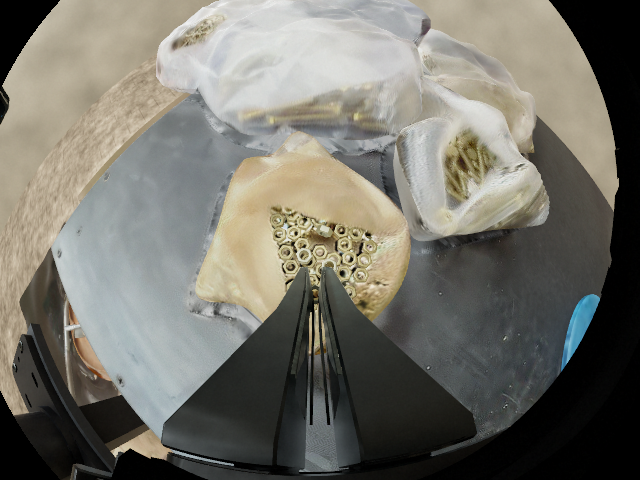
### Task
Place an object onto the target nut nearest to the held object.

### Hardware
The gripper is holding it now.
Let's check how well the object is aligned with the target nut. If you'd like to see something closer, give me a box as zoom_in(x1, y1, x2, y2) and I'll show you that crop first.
zoom_in(260, 240, 360, 340)
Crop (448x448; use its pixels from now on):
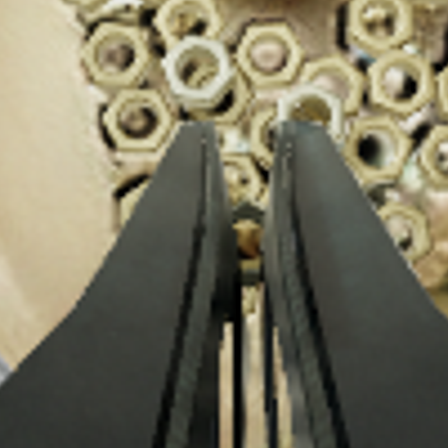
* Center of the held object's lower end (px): (245, 236)
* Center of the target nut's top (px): (229, 184)
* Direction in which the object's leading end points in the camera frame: [-0.02, -0.04, 1.00]
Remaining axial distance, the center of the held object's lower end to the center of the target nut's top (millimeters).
Unclear from nearly end-on: probably 12 to 26 mm. A look from the side would help.
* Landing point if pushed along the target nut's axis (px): (241, 254)
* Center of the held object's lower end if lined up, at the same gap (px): (230, 154)
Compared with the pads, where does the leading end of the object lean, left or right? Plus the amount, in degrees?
Hard to tell from this view: probably between 22.0° left and 6.0° right. I'd look again from closer, or from another side.
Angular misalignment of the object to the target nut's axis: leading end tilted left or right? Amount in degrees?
Hard to tell from this view: somewhere between 17.0° left and 16.0° right. I'd look again from closer, or from another side.
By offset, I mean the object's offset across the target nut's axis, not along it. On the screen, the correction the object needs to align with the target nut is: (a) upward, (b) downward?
(a) upward
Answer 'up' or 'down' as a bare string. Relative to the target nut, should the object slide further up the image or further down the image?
up
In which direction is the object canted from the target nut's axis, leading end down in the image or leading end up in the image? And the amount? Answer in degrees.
Unclear from this view: somewhere between 34.0° up and 0.0°. I'd look again from closer, or from another side.
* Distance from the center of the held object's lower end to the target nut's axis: 8.5 mm
